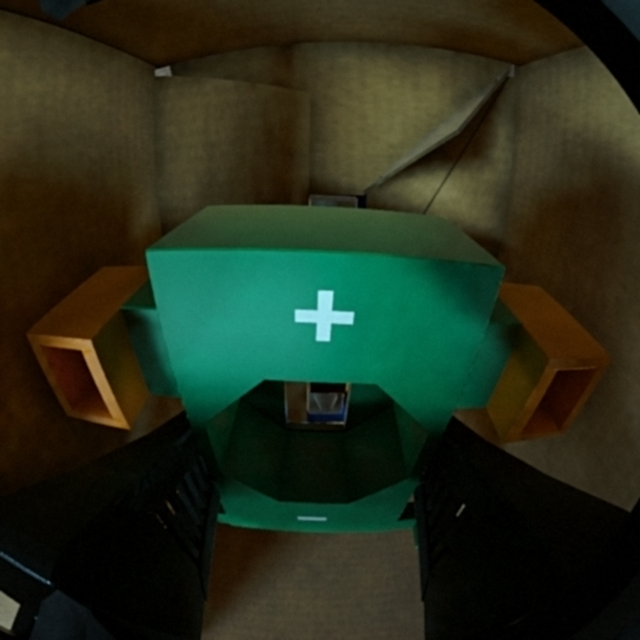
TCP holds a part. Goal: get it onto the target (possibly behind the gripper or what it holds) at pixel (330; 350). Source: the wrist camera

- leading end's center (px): [318, 371]
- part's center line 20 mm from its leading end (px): [316, 420]
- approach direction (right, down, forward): [0.00, -0.46, 0.89]
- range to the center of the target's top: 11.7 cm
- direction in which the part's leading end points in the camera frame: [0.01, -0.53, 0.85]
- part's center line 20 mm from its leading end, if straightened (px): [317, 416]
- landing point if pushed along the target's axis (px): [318, 342]
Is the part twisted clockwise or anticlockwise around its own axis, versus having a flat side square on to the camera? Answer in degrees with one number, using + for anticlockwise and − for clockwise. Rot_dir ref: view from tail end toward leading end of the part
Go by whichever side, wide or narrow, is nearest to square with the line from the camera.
-1.1
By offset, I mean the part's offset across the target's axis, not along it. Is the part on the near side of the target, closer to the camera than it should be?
Yes
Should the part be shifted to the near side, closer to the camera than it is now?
No
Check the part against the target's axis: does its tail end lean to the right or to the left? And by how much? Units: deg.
0.7° left
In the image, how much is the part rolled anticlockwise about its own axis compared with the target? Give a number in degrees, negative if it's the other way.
-0.8
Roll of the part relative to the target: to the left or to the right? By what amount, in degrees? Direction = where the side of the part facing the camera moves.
0.8° right
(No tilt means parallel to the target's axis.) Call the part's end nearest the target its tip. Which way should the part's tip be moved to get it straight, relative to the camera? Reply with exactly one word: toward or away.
away
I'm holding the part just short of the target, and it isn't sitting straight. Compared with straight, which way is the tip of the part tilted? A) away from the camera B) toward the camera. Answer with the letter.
B
